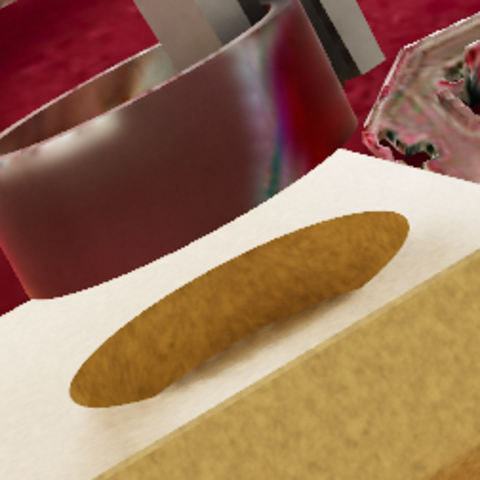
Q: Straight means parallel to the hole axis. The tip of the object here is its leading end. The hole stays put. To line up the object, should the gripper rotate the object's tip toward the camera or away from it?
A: Rotate the tip 3° away from the camera.

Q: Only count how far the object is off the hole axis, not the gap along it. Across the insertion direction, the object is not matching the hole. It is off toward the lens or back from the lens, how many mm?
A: Toward the lens, 2.6 mm.

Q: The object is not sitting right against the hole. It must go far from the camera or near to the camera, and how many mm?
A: Far from the camera, by 2.6 mm.
